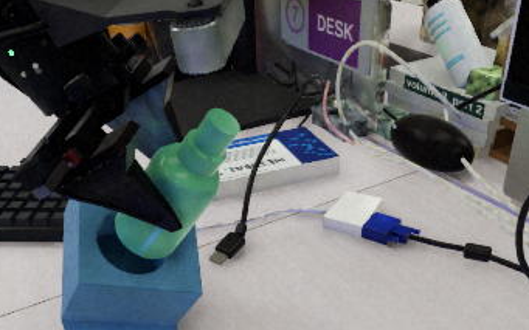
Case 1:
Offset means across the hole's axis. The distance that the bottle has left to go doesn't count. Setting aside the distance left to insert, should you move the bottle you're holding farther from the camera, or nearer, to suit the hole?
Nearer
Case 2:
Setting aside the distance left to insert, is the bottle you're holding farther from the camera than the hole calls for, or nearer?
Farther
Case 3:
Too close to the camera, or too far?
Too far.
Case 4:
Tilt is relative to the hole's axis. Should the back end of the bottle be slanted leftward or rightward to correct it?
It should be slanted leftward.
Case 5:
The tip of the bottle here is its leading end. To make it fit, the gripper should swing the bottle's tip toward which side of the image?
Right
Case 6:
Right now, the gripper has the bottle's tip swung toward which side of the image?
Left
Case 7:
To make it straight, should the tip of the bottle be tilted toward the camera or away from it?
The tip should be tilted 8° away from the camera.
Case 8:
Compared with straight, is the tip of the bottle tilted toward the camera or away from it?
The tip is tilted 8° toward the camera.
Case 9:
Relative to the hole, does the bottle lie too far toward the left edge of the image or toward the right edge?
It lies too far toward the right edge.
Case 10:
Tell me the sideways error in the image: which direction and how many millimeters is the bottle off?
Right, 3.7 mm
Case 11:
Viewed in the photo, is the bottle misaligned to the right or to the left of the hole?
Right
